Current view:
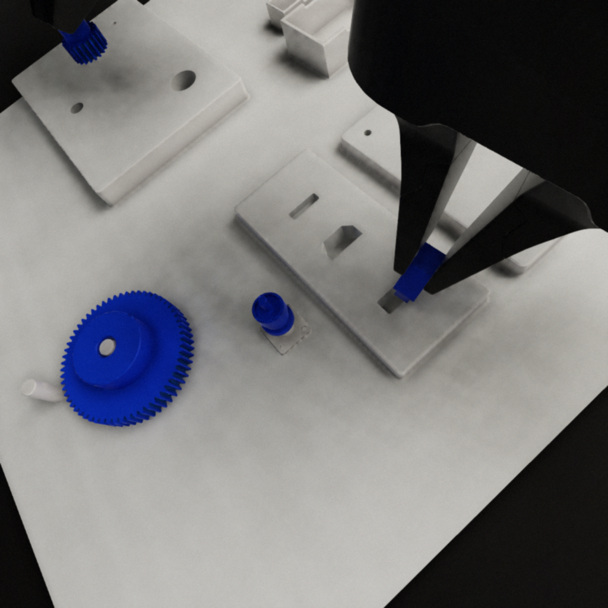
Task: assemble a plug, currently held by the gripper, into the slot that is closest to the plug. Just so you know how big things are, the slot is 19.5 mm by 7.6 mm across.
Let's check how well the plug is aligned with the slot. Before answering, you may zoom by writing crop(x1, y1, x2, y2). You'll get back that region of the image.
crop(360, 230, 470, 340)
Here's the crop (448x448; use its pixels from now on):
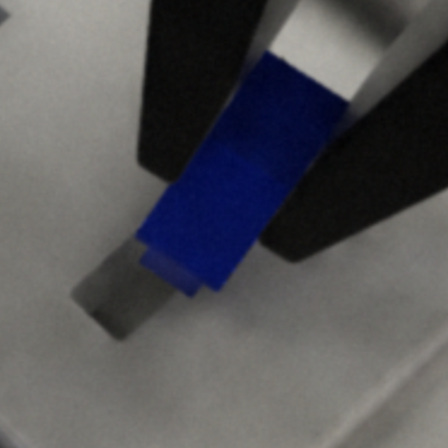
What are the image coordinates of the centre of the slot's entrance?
(161, 255)
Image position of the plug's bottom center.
(215, 210)
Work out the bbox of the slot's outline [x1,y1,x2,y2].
[65, 170, 258, 342]
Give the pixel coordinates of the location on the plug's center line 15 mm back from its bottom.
(249, 161)
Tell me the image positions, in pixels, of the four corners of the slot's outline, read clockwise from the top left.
(65, 293), (204, 170), (258, 216), (118, 342)
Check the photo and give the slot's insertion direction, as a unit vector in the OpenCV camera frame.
[0.22, 0.38, 0.90]
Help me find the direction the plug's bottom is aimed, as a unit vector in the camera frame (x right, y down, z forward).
[0.05, 0.25, 0.97]
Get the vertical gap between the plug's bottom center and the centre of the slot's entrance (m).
0.0016
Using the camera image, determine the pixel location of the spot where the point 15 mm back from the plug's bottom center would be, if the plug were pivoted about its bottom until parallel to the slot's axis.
(217, 141)
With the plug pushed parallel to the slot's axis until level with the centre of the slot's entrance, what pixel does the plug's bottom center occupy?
(215, 217)
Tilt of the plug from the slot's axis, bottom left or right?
left
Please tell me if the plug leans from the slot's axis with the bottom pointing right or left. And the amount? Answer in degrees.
11° left
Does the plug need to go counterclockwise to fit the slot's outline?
No
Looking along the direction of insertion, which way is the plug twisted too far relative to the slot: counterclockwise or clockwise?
counterclockwise
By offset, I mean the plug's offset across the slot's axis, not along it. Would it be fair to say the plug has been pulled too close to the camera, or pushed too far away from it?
pushed
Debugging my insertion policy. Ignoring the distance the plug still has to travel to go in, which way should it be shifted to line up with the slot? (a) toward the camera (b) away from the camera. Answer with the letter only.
a
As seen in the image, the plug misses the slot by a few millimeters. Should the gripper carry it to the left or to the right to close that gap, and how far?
To the left, 5.3 mm
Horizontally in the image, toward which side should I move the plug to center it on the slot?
The left.
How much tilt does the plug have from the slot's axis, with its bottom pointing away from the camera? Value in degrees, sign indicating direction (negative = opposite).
7
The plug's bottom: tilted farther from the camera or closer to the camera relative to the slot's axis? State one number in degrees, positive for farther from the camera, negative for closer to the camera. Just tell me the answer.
7
